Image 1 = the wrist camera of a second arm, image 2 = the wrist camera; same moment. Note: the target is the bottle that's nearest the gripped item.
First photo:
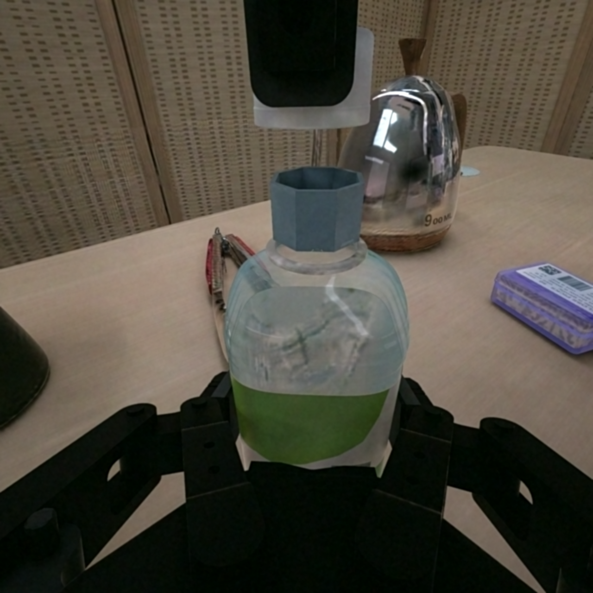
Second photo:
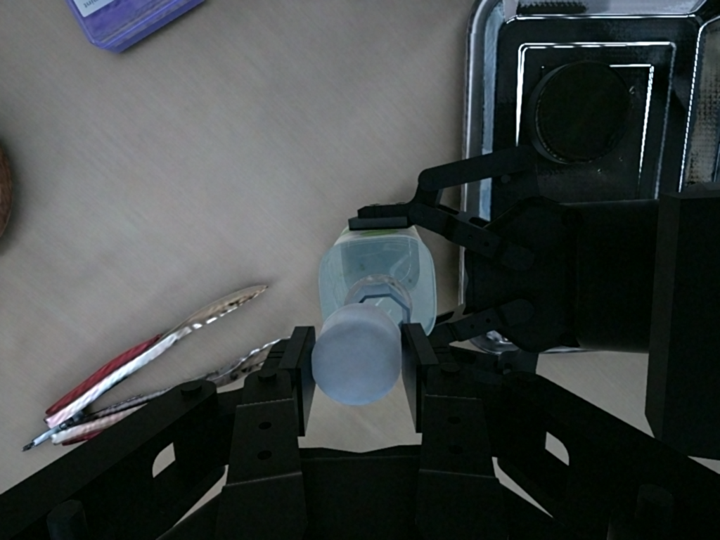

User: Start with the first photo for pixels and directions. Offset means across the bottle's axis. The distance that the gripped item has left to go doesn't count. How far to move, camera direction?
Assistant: 9 mm toward the camera.
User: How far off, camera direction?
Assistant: 9 mm too far from the camera.
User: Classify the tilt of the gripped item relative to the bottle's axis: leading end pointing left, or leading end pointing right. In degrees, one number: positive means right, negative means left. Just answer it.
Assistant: 0
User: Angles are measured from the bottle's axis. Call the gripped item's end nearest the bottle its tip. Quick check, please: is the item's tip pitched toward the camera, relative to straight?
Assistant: Yes
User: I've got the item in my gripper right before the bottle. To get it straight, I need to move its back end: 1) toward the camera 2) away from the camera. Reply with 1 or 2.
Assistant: 1
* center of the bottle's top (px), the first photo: [317, 177]
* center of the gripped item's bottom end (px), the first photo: [311, 122]
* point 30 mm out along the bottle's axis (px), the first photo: [319, 43]
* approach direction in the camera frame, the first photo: [0.02, 0.82, 0.57]
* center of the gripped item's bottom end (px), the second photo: [360, 342]
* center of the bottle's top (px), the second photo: [380, 323]
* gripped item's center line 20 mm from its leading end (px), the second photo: [361, 365]
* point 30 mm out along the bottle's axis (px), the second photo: [387, 353]
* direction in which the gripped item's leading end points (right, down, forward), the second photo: [-0.01, -0.22, 0.97]
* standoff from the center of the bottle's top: 13 mm
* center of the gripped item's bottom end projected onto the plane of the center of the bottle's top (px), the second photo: [359, 330]
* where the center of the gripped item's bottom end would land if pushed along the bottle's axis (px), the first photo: [311, 169]
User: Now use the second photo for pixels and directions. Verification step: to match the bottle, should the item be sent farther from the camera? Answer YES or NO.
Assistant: NO
